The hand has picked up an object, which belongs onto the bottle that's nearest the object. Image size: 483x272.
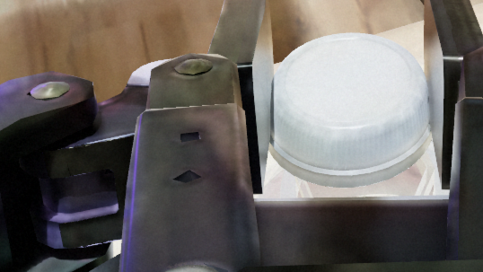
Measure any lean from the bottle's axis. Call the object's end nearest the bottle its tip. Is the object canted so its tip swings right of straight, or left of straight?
Left
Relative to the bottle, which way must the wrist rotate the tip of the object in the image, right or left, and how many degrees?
Right, 3 degrees
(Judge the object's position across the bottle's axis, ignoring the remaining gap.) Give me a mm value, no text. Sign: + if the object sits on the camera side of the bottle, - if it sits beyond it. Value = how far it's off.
-6.0
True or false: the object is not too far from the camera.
False
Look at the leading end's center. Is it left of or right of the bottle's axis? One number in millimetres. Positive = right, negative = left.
-1.7
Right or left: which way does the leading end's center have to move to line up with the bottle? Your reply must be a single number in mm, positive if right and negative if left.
1.7
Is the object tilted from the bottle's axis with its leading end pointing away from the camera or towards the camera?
Towards
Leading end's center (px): (348, 125)
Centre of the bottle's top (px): (362, 167)
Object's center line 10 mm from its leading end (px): (347, 84)
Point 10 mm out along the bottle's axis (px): (360, 142)
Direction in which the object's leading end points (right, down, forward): [0.07, 0.75, 0.66]
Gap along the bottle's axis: 4.9 mm
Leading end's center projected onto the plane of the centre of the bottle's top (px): (350, 138)
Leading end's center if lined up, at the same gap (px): (361, 155)
